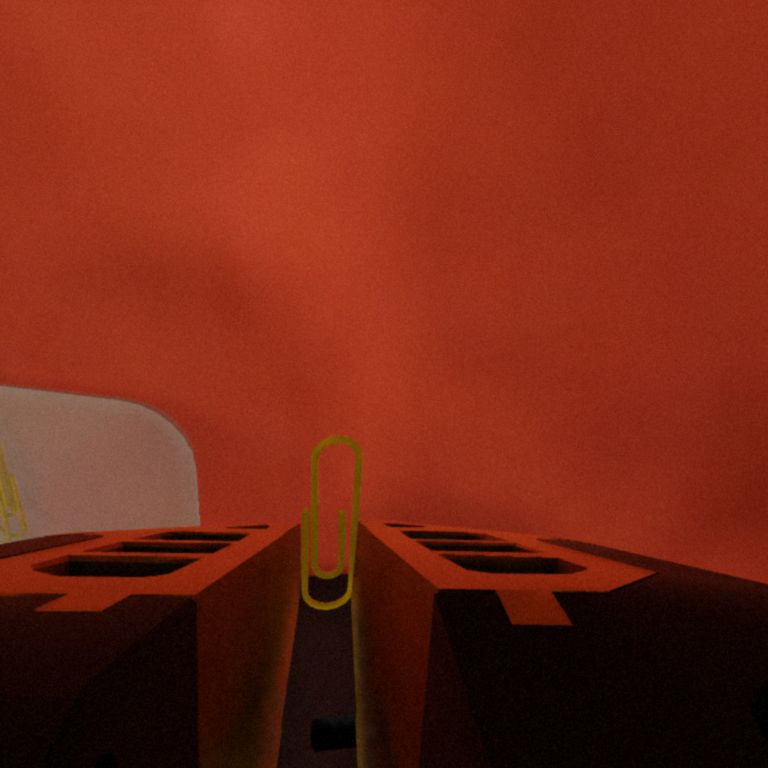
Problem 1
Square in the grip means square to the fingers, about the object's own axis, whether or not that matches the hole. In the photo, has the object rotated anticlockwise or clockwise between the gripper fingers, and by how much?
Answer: It has rotated 6° anticlockwise between the fingers.
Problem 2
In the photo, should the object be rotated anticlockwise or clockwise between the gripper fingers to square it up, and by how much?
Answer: It should be rotated 6° clockwise between the fingers.
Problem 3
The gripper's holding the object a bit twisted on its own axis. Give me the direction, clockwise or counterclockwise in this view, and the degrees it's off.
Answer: Counterclockwise, 6°
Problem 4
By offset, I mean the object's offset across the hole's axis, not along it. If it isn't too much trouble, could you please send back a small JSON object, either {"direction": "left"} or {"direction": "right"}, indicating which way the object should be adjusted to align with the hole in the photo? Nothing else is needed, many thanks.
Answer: {"direction": "right"}
